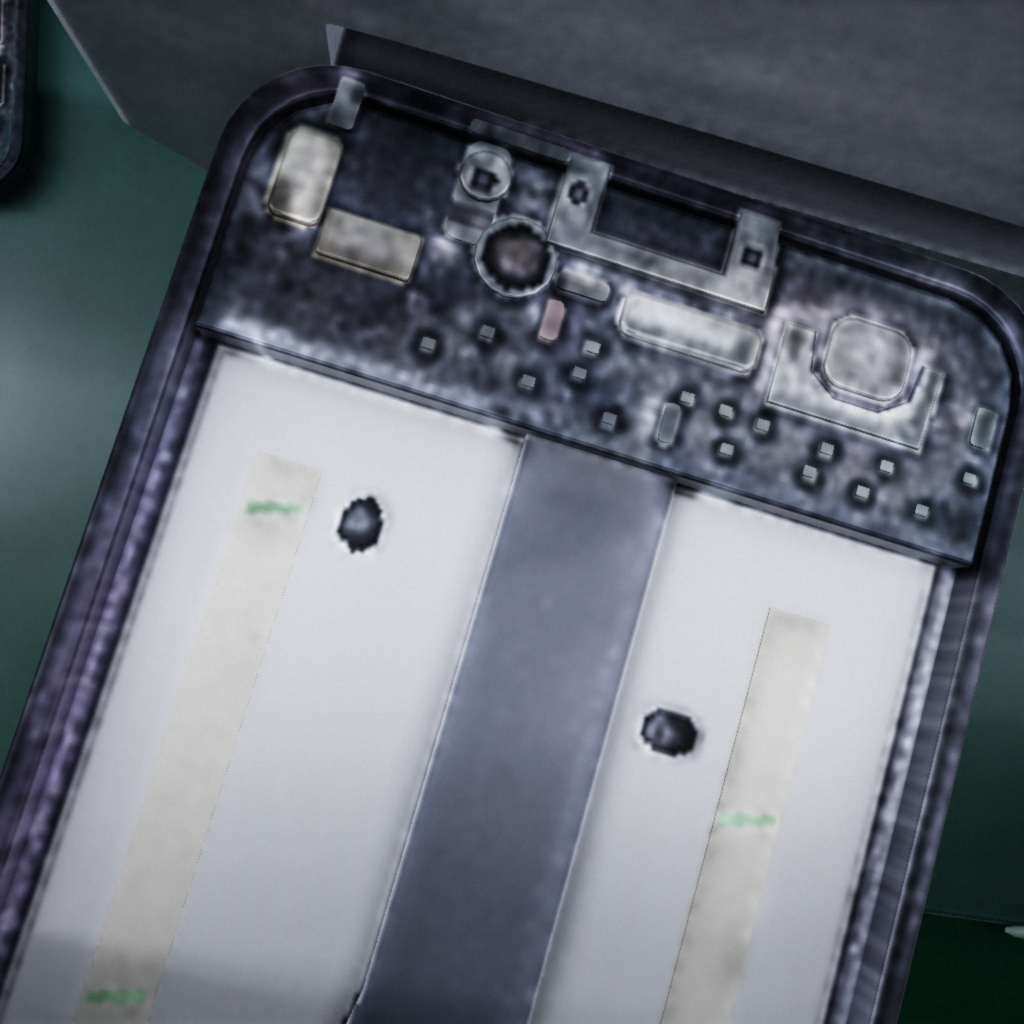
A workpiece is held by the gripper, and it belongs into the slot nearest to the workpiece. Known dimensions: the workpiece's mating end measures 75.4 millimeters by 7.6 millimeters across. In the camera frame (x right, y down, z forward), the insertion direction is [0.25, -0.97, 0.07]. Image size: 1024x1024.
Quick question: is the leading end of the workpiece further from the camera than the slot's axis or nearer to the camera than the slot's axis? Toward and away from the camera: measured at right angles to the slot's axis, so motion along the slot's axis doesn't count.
Nearer
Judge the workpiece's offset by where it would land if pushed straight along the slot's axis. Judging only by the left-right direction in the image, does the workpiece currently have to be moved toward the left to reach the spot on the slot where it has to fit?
No
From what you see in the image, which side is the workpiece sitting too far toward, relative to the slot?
The left
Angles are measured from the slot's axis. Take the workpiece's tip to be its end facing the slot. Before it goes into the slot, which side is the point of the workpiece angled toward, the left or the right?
It's angled toward the right.
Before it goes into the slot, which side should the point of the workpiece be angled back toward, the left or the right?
It should be angled back toward the left.
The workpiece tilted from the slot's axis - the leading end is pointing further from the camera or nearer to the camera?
Further
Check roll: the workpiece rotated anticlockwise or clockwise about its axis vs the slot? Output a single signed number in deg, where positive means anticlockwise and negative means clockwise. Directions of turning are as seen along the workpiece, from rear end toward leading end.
0
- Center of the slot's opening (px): [749, 172]
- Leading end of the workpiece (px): [663, 185]
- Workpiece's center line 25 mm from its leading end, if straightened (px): [596, 452]
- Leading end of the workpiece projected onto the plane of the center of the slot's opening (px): [673, 146]
